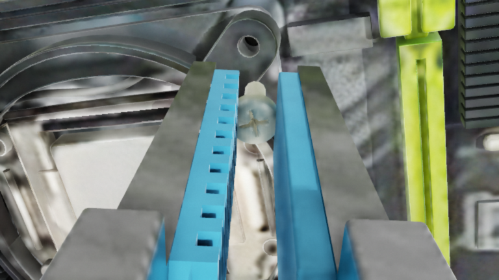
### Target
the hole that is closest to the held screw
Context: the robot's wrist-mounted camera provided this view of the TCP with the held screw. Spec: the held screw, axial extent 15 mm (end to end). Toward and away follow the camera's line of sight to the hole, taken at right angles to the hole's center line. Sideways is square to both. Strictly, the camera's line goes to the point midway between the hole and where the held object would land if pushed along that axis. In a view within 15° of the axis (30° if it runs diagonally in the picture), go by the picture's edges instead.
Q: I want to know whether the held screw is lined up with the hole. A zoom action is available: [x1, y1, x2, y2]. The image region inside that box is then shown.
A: [180, 20, 310, 150]
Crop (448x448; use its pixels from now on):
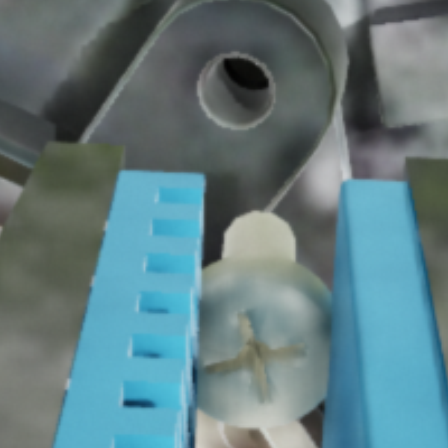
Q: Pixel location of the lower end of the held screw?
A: (259, 242)
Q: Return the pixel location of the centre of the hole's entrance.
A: (236, 91)
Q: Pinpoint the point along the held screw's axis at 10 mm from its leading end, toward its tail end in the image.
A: (256, 315)
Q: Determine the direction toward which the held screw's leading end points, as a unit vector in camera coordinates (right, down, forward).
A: [0.02, -0.44, 0.90]
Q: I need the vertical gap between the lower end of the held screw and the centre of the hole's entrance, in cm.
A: 1.2
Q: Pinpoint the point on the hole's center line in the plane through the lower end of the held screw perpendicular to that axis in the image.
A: (200, 157)
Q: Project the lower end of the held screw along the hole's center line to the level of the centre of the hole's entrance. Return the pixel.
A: (289, 169)
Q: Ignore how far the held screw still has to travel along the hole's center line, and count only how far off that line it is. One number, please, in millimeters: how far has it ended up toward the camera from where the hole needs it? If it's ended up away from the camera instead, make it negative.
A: -3 mm
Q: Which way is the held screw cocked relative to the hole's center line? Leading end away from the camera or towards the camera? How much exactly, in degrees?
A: 4° away
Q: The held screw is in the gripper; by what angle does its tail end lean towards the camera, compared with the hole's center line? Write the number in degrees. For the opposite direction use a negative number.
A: 4
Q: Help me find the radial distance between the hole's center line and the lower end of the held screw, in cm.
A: 0.6
